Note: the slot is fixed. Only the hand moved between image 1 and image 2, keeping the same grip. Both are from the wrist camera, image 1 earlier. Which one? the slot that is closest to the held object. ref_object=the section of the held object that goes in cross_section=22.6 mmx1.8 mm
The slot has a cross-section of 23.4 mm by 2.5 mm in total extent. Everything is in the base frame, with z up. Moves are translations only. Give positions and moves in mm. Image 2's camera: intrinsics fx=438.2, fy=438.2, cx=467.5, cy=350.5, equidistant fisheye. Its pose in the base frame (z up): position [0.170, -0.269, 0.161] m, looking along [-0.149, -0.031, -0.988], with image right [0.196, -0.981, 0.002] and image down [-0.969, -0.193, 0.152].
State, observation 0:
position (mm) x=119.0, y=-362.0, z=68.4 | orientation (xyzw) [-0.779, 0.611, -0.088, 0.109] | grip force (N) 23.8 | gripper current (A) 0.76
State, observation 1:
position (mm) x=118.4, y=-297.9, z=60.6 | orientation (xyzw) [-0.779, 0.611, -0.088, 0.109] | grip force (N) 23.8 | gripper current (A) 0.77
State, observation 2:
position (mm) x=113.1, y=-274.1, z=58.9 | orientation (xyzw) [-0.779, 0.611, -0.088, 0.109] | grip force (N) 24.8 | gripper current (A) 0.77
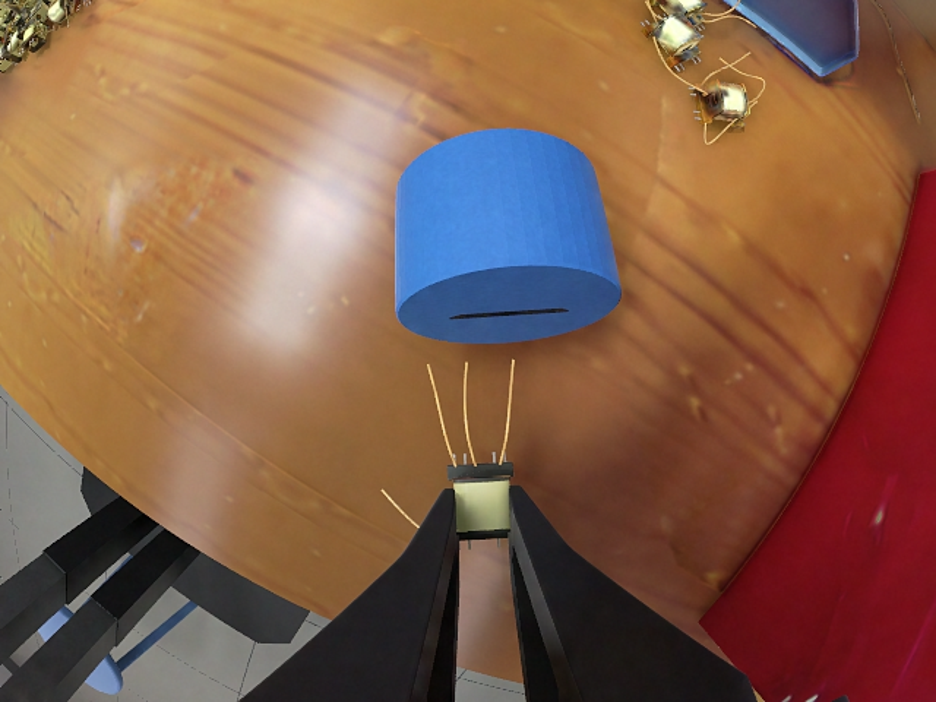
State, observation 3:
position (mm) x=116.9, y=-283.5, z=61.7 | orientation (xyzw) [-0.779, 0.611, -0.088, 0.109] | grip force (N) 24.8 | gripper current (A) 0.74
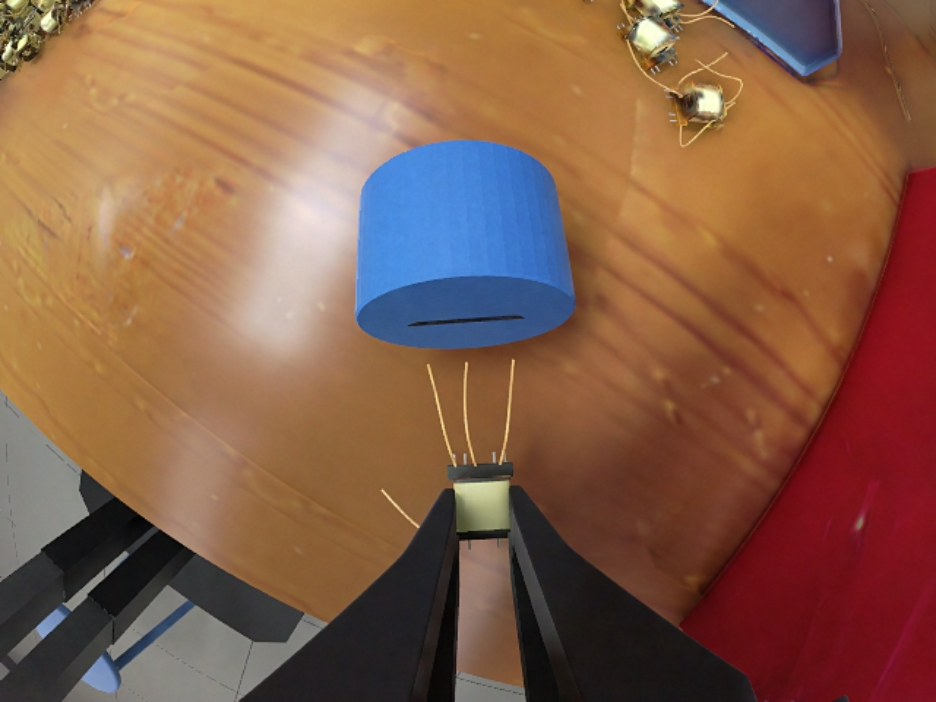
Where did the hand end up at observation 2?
x=113.1, y=-274.1, z=58.9
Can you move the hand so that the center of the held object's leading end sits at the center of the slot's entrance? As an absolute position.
x=127.8, y=-280.1, z=70.1
